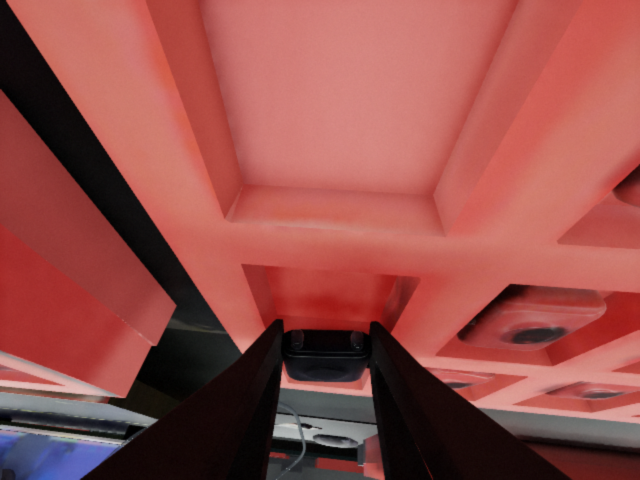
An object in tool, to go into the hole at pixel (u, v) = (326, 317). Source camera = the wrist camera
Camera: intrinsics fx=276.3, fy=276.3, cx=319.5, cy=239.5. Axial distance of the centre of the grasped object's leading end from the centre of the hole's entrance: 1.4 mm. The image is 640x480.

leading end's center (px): (325, 347)
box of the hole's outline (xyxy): [239, 261, 423, 351]
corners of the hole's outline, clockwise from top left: (239, 261), (423, 276), (381, 351), (269, 341)
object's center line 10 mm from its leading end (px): (325, 373)
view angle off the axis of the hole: 66°
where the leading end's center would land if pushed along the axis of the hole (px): (325, 344)
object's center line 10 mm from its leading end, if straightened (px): (323, 373)
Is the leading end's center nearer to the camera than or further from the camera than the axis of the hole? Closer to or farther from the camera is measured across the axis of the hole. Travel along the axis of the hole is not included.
further
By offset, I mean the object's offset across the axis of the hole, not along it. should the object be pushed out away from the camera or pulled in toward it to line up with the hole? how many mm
pulled in toward the camera, 27.9 mm
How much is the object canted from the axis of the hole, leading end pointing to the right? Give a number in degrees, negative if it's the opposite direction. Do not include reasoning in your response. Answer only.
-4
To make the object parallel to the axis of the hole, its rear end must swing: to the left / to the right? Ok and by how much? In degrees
left, 4°
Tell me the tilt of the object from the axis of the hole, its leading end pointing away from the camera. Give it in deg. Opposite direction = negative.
1
